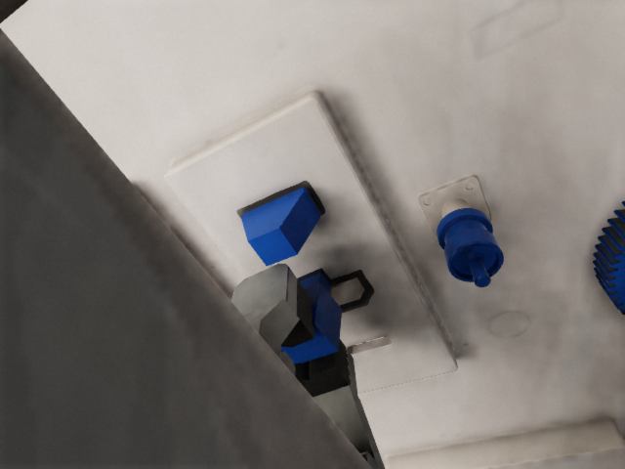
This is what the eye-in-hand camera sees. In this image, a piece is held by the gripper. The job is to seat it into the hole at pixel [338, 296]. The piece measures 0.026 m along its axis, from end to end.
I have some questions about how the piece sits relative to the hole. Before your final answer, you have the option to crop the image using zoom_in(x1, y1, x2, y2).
zoom_in(190, 220, 390, 420)
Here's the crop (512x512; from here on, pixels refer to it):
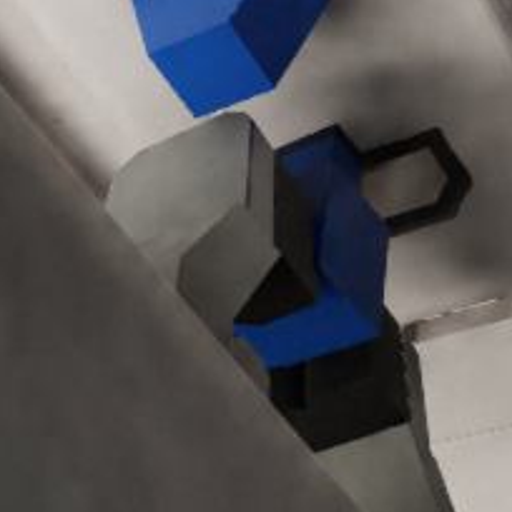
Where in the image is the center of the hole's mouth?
(379, 195)
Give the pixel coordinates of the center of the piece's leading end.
(300, 166)
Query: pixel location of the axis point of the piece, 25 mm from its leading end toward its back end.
(270, 322)
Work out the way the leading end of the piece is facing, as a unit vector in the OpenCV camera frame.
[0.12, -0.59, 0.80]
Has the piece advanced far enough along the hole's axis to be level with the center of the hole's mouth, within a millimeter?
yes
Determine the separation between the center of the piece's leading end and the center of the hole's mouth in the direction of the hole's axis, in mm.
1 mm
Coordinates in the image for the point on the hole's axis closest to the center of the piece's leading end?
(379, 199)
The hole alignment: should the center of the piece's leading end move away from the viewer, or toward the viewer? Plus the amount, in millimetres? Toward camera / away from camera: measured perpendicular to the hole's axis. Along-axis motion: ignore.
away, 5 mm
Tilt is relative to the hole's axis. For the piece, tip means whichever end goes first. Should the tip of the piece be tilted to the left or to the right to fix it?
The tip should be tilted to the left.
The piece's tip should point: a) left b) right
a
